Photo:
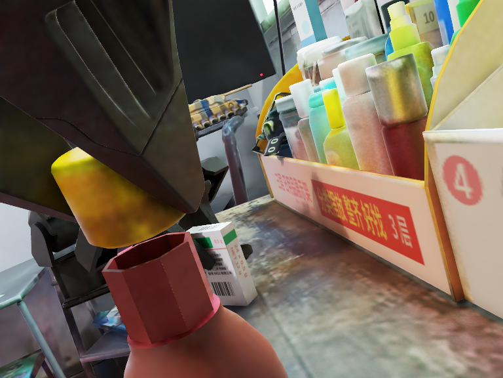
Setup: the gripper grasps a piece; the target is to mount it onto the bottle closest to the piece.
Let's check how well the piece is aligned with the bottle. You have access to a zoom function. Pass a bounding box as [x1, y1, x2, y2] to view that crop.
[70, 130, 250, 310]
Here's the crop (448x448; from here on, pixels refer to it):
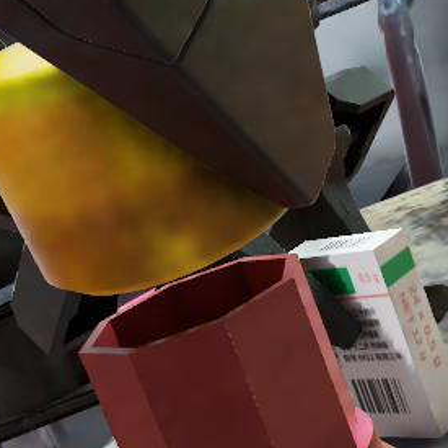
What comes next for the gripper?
Tilt the piece's back end 3° to the right and 10° away from the viewer, pivoting on its lower end. Shift the piece 2.4 mm to the left. Then slide it straight on.
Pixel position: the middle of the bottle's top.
(192, 300)
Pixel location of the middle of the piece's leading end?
(184, 225)
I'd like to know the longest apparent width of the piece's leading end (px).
276
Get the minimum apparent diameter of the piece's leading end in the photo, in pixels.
91
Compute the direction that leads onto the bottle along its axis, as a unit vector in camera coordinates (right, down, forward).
[0.31, 0.93, 0.19]
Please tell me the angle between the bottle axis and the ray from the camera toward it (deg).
76
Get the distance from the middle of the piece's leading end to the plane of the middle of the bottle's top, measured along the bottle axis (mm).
9.0
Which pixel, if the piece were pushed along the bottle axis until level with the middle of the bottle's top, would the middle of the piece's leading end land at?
(210, 291)
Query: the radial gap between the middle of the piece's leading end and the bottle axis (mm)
2.6
